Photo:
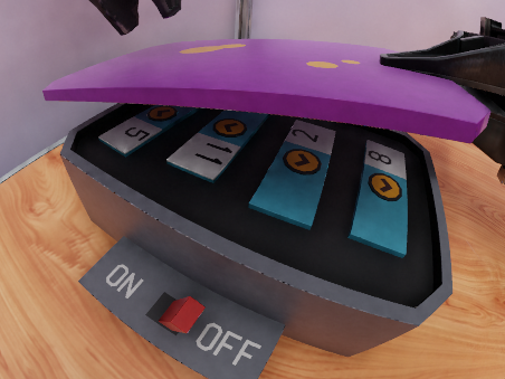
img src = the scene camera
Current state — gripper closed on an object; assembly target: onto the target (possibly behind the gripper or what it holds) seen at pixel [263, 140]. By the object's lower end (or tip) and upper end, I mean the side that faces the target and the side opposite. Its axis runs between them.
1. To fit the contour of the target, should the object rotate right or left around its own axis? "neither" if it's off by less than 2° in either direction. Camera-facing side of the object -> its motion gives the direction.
left
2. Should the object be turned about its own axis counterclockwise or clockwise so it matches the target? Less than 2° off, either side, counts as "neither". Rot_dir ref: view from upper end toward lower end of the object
clockwise
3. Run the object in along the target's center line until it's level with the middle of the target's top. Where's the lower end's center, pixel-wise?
[241, 117]
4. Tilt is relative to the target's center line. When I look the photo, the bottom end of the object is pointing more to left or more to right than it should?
right
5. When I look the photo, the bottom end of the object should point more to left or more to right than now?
left
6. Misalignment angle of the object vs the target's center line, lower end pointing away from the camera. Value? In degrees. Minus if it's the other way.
-5
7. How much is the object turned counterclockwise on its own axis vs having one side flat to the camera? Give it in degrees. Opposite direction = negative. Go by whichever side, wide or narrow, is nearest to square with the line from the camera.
-19
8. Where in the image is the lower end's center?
[244, 62]
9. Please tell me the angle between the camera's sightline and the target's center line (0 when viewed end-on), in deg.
56°
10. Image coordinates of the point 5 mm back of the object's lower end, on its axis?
[244, 53]
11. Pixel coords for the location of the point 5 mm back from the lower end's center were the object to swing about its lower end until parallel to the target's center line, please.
[245, 53]
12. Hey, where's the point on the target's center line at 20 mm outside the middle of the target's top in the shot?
[267, 104]
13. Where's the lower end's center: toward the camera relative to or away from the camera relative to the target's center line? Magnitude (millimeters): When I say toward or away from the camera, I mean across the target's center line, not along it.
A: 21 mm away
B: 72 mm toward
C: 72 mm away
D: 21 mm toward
A
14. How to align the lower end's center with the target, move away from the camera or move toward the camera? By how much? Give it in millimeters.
toward, 21 mm
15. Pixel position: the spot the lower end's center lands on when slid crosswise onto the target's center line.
[271, 78]
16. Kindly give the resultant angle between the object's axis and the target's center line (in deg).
9°
